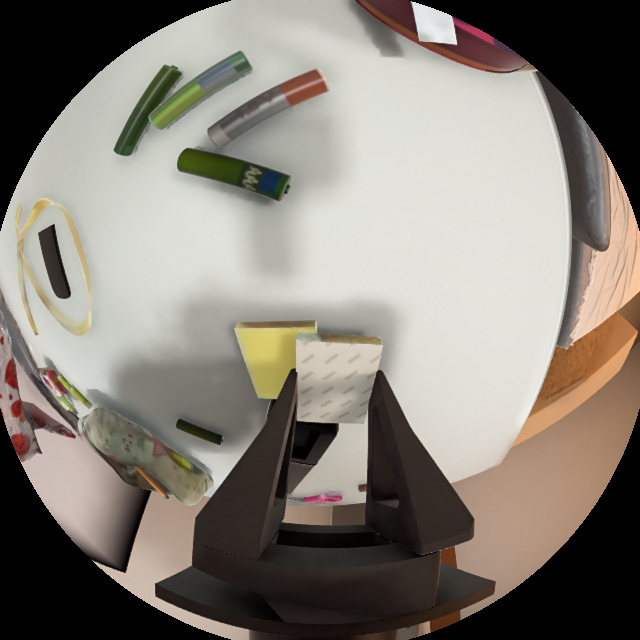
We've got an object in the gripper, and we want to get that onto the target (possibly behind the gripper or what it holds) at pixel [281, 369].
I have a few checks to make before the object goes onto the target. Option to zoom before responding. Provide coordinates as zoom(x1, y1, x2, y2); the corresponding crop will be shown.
zoom(130, 270, 450, 590)
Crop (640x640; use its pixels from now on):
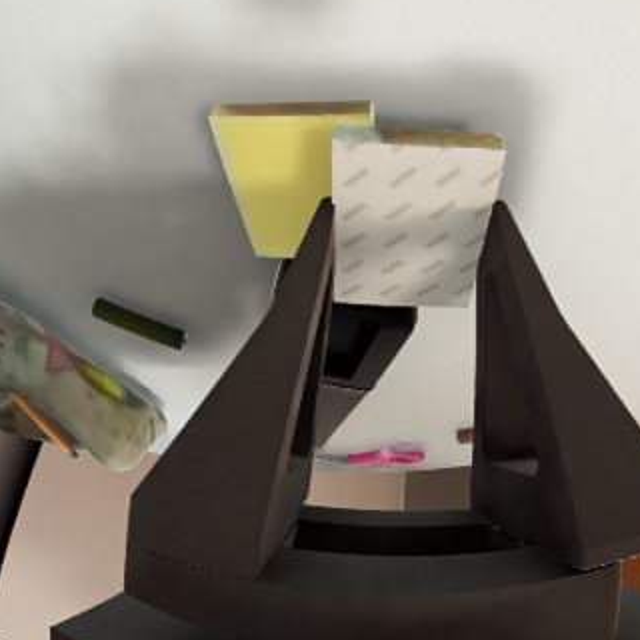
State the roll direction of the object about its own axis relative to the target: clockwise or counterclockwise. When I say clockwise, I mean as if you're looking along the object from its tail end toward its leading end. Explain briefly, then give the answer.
Across its leading end, its midline runs from [335, 213] to [481, 220]
Matched to the target, that would run from [336, 219] to [482, 214]
So it's rolled about 6° clockwise
=> clockwise
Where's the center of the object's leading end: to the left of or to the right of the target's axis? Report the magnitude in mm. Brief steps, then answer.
Leading end at [409, 218], target at [302, 198]
Gap along the axis ≈ 3.7 mm
Pushed straight on, it lands at [409, 207]
Its miss has a component of 107.3 px right
Scale that way ≈ 4.0 px/mm
Offset = 107.3 / 4.0 = 26.8 mm
=> right, 26.8 mm
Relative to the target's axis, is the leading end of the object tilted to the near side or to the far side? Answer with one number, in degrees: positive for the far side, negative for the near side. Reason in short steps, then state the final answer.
If it were straight, the object would be seen about 47° from end-on
It's seen about 39° from end-on
Its tail end leans 47 - 39 = 8° to the near side, so its leading end points to the far side
=> 8
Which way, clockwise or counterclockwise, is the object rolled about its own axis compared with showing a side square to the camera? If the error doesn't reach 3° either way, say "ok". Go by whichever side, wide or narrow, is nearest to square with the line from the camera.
clockwise
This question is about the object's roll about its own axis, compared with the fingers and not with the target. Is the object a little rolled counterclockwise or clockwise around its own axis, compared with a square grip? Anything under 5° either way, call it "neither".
neither
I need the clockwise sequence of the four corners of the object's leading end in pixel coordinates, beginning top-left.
[335, 123], [499, 132], [465, 287], [336, 282]
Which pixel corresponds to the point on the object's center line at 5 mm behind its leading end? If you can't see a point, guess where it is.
[409, 231]
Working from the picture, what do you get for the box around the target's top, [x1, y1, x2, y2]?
[207, 117, 383, 259]
